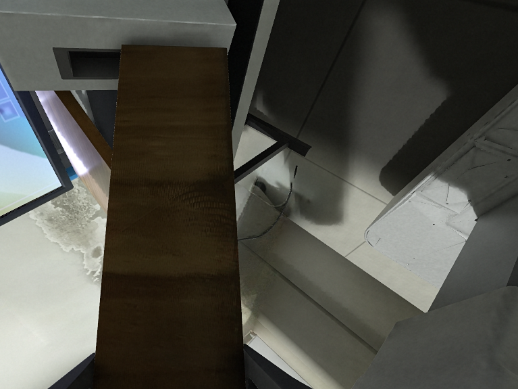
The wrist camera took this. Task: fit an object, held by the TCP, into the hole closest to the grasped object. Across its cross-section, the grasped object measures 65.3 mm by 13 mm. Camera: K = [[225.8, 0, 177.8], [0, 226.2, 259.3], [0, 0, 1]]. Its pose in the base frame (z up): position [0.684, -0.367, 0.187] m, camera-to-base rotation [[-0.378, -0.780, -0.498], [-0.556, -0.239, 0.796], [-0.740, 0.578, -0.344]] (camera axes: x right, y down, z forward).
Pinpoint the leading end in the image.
x=174, y=57
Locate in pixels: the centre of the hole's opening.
x=122, y=65
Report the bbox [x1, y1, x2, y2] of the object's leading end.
[121, 43, 227, 69]
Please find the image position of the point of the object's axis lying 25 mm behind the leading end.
x=174, y=88
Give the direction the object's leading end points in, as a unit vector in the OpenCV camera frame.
[0.01, -0.97, 0.23]
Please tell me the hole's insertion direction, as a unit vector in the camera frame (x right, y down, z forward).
[-0.24, -0.92, 0.30]
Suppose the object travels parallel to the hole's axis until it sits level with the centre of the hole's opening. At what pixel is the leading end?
x=170, y=46
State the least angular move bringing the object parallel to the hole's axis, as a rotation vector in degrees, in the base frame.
[11, -8, 6]
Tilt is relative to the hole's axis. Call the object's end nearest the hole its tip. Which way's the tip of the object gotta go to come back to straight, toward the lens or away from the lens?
Away
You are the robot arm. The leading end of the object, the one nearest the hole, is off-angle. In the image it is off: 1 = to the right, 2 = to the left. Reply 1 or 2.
1
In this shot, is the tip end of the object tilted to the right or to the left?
It's tilted to the right.
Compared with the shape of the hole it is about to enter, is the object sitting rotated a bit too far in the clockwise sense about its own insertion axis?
No
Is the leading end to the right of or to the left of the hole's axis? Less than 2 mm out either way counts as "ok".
right
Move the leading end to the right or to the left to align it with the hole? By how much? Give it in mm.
34 mm left
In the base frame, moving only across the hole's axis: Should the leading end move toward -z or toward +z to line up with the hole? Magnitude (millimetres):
28 mm +z
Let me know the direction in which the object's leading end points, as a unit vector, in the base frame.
[0.64, 0.41, -0.65]
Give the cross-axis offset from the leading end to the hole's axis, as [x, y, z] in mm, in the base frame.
[3.3, 18.0, 28.3]
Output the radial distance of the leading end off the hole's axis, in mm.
34
